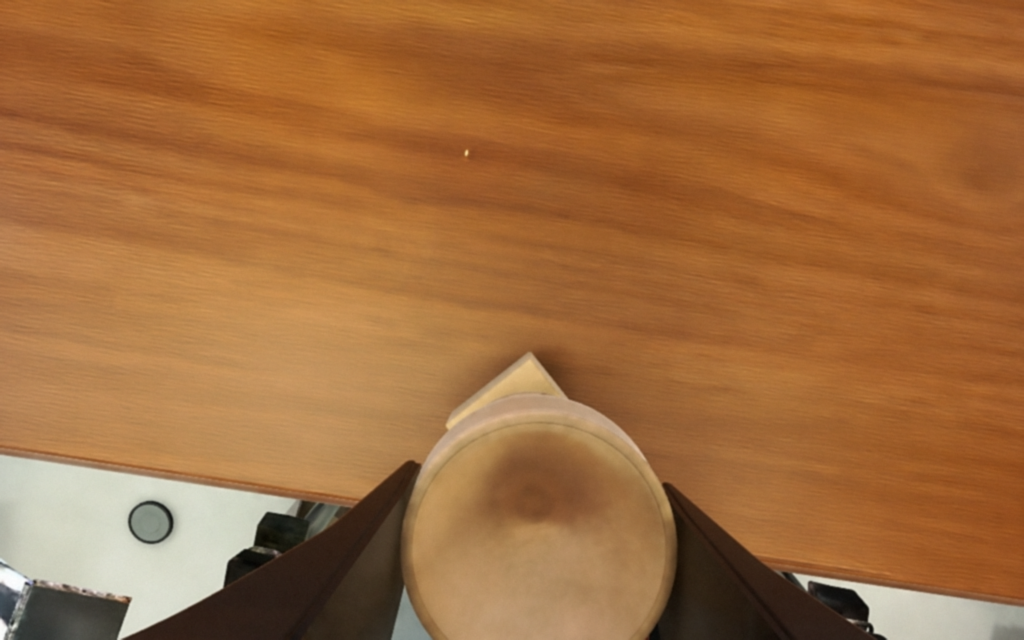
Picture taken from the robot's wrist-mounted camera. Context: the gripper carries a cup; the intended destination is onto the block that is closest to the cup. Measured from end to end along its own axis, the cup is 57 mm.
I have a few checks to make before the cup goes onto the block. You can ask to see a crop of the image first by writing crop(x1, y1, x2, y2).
crop(370, 170, 840, 640)
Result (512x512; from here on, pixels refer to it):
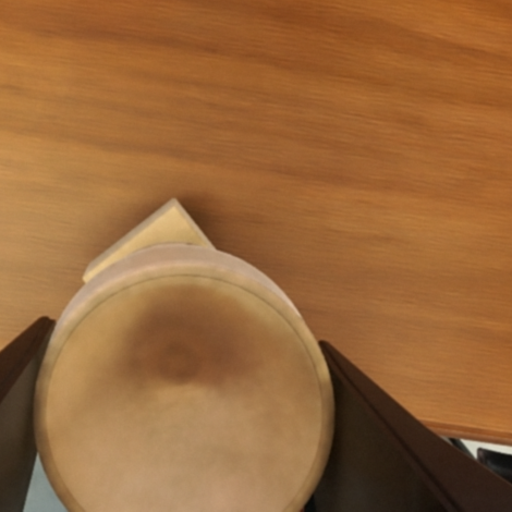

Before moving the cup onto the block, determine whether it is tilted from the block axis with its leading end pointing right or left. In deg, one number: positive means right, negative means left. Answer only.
-1

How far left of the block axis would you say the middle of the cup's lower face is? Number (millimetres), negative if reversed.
-2.5

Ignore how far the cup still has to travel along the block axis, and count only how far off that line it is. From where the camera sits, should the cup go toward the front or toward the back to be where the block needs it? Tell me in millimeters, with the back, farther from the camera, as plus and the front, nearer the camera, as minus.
-8.1 mm

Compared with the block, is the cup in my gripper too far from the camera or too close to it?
It's too far from the camera.

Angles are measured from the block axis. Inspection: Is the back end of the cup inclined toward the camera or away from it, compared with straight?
The back end is inclined 5° toward the camera.

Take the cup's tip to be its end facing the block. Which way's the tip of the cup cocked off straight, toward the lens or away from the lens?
Away
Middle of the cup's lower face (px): (174, 329)
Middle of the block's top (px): (164, 287)
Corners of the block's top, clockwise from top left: (79, 278), (174, 203), (248, 297), (153, 369)
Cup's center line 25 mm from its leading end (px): (177, 358)
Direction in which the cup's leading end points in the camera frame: [0.00, 0.00, 1.00]

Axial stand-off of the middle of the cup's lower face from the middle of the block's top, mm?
Unclear when looking along the axis: roughly 0 to 9 mm. A side view would settle it.
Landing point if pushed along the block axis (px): (174, 320)
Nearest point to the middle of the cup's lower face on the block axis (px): (163, 295)
